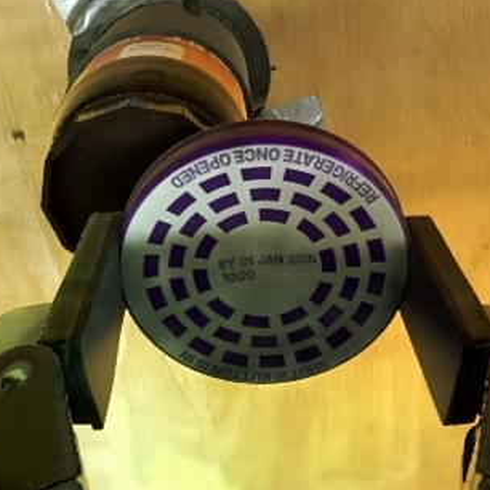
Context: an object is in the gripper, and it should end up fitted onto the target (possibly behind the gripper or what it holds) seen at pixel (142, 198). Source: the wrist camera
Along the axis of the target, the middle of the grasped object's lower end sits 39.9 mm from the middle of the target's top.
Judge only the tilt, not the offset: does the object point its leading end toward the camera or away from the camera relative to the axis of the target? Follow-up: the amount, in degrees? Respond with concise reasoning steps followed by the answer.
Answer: If it were straight, the object would be seen about 35° from end-on
It's seen about 35° from end-on
Its rear end leans 35 - 35 = 0°
=> 0°
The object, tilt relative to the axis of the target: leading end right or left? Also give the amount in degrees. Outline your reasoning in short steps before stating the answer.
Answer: Leading end at (263, 250)
10 mm back along its center line: (265, 277)
If it were straight, that would be at (268, 277)
The difference has a component of 3.4 px left
At about 4.59 px/mm, that's 3.4 / 4.59 = 0.7 mm
Its rear end leans asin(0.7 / 10) = 4° that way, so its leading end points right
=> right, 4°
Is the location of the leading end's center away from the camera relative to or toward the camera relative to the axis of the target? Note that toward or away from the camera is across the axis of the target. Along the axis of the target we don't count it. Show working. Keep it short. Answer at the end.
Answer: Leading end at (263, 250), target at (142, 198)
Gap along the axis ≈ 39.9 mm
Pushed straight on, it lands at (249, 173)
Its miss has a component of 26.8 px toward the camera
Scale that way ≈ 2.94 px/mm
Offset = 26.8 / 2.94 = 9.1 mm
=> toward
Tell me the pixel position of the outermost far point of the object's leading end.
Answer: (254, 358)
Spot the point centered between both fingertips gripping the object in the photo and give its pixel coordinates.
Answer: (262, 226)
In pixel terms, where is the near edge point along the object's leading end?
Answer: (274, 118)
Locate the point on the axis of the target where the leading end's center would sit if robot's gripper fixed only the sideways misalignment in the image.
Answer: (123, 283)
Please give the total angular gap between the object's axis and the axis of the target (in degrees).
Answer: 4°
